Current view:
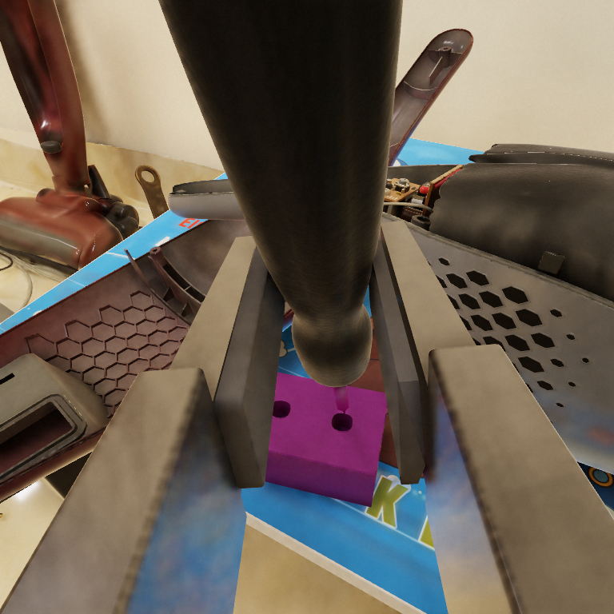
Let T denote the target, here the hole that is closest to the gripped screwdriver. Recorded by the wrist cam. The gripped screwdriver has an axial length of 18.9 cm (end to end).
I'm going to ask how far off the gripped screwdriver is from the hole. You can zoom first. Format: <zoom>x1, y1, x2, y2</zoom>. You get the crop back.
<zoom>290, 320, 420, 450</zoom>
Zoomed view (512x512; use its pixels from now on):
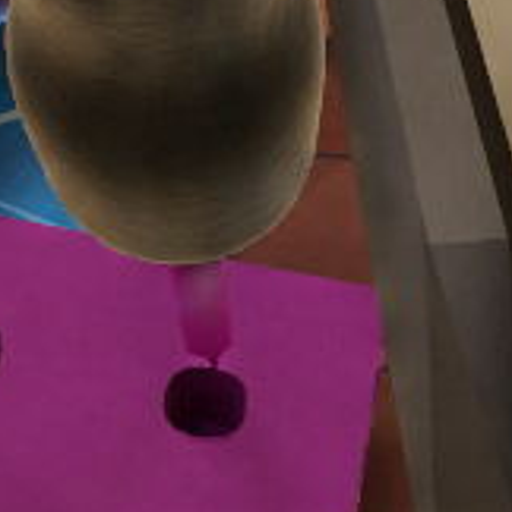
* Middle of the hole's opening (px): [205, 401]
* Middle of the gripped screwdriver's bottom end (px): [210, 356]
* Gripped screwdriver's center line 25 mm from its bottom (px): [203, 302]
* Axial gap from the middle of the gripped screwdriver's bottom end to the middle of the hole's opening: 5 mm
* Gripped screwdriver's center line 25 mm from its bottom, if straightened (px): [220, 198]
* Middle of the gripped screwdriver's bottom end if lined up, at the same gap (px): [207, 371]
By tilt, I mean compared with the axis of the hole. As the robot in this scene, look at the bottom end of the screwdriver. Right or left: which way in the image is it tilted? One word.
right
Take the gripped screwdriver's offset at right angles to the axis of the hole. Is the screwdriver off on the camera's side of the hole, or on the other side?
the other side
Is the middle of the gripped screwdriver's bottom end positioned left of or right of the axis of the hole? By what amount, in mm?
0 mm
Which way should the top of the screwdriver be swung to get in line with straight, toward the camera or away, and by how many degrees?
Away from the camera, 25.2°
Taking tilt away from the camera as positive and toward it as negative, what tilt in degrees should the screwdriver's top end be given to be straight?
+25.2°
